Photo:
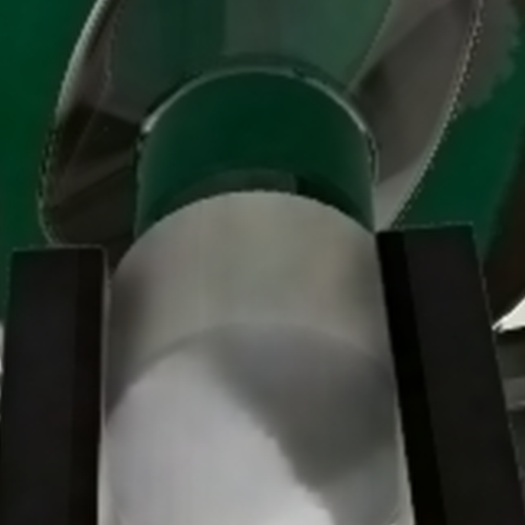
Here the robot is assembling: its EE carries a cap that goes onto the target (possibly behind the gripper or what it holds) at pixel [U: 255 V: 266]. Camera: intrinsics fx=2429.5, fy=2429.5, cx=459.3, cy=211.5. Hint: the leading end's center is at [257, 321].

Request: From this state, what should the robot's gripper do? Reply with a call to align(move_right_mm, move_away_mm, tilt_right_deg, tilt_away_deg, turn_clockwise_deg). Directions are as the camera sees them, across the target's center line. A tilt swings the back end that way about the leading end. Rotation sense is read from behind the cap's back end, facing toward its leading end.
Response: align(-0.2, 3.3, 0, -1, 0)
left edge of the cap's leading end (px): [103, 322]
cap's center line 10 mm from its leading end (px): [258, 395]
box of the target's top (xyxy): [131, 159, 377, 368]
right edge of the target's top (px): [378, 265]
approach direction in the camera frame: [-0.07, -0.49, 0.87]
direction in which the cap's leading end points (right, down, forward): [-0.08, -0.51, 0.86]
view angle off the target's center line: 30.7°
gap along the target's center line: 13.7 mm
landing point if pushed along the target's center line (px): [256, 232]
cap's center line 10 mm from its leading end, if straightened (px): [257, 393]
